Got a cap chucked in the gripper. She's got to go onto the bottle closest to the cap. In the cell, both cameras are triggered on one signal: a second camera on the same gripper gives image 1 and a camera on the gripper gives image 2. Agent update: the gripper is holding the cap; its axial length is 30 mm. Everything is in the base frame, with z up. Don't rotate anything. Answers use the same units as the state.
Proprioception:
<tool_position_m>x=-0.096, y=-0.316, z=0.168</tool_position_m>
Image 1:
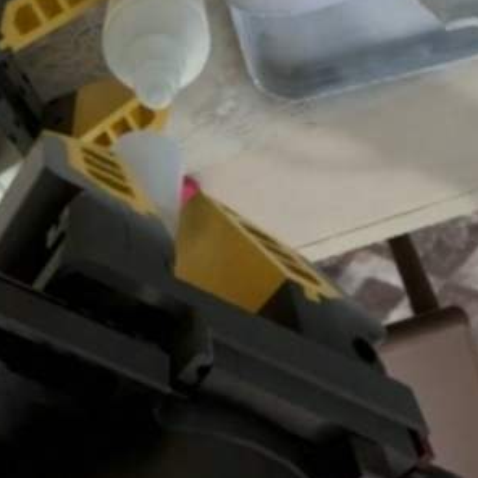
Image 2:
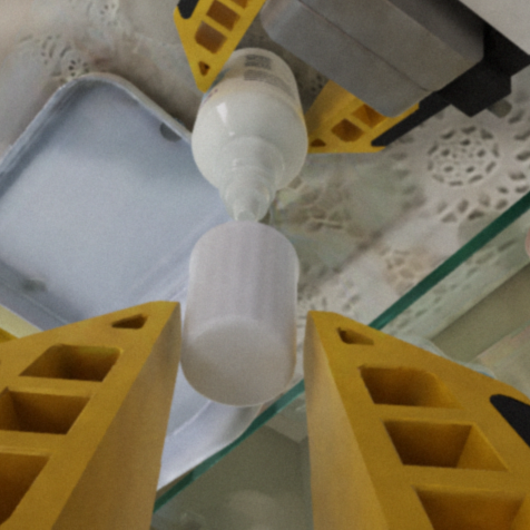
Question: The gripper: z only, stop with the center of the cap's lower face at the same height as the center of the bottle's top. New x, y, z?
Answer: x=-0.096, y=-0.316, z=0.138
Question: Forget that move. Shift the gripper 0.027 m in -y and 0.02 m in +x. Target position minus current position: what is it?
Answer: x=0.020, y=-0.027, z=0.000
